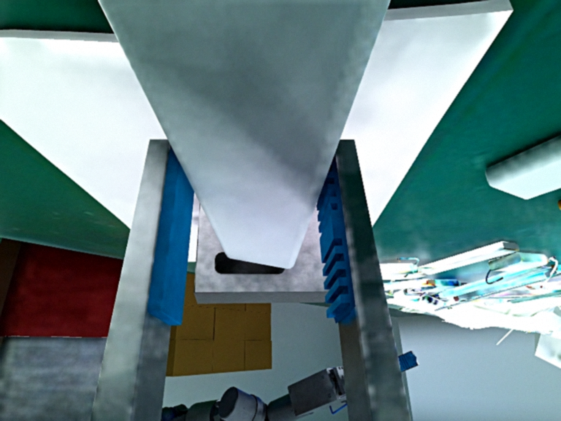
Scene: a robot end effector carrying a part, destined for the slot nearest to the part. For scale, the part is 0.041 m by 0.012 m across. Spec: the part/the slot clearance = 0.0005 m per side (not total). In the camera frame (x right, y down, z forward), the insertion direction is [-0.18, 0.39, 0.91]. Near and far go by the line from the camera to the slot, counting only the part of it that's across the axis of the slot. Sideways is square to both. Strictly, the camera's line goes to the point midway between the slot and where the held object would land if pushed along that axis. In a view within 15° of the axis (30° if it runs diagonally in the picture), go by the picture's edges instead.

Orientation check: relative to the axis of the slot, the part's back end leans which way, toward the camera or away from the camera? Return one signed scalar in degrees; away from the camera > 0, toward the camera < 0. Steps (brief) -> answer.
Leading end at (260, 253)
50 mm back along its center line: (258, 227)
If it were straight, that would be at (274, 223)
The difference has a component of 9.3 px toward the camera
At about 2.09 px/mm, that's 9.3 / 2.09 = 4.4 mm
Its back end leans asin(4.4 / 50) = 5° that way, so its leading end points away from the camera
So: -5
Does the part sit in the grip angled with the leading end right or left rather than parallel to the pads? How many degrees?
0°
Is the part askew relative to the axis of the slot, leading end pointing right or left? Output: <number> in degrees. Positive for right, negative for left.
7
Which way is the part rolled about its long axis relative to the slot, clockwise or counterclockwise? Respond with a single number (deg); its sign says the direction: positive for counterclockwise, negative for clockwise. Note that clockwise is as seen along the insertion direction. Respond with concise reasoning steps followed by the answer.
Across its leading end, its midline runs from (226, 247) to (295, 259)
Matched to the slot, that would run from (225, 254) to (295, 252)
So it's rolled about 12° clockwise
So: -12
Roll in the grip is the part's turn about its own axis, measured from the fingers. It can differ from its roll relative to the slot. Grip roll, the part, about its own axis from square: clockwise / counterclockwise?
clockwise
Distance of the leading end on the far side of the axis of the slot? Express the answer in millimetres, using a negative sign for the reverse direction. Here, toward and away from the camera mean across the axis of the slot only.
5.2
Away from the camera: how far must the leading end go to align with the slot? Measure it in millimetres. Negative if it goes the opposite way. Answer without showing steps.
-5.2
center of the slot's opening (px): (250, 263)
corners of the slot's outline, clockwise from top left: (215, 251), (284, 253), (285, 274), (214, 273)
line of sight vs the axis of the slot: 15°
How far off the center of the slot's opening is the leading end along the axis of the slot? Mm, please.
Can't tell exactly from nearly end-on: about 0 to 14 mm. A look from the side would help.
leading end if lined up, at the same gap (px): (251, 259)
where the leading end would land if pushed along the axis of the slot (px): (258, 257)
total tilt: 9°
